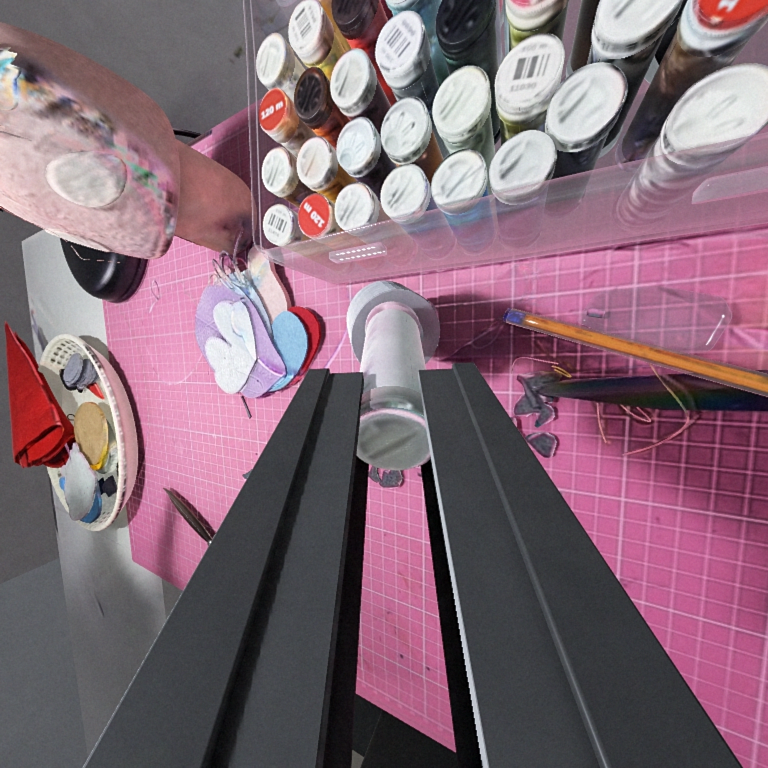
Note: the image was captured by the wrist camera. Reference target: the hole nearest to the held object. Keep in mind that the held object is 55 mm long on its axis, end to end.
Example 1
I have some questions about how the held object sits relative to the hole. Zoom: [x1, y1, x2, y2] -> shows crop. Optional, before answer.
[310, 230, 580, 500]
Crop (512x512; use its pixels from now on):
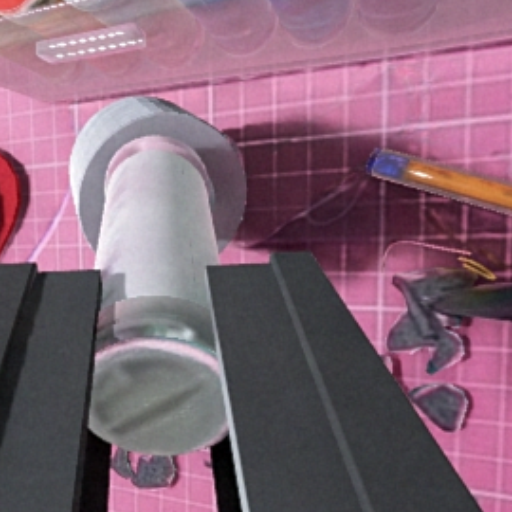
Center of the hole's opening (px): (164, 203)
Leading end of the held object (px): (157, 183)
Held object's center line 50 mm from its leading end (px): (153, 359)
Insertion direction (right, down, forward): [-0.17, -0.45, 0.88]
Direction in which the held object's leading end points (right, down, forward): [0.03, -0.57, 0.82]
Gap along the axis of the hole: 4.5 mm
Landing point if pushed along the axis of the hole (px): (152, 177)

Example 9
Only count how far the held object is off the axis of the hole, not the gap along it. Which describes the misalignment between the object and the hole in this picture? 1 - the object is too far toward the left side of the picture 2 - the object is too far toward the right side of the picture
1

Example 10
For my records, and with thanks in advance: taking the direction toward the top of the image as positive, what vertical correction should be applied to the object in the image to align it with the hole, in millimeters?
-5.5 mm

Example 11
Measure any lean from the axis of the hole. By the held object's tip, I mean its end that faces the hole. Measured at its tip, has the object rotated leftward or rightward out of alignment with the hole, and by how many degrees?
Rightward, 12°

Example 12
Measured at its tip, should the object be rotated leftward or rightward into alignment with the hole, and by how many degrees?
Leftward, 12°

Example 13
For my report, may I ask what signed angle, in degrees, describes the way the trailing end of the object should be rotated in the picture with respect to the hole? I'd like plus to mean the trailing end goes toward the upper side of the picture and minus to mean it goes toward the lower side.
+8°

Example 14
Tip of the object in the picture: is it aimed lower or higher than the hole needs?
higher
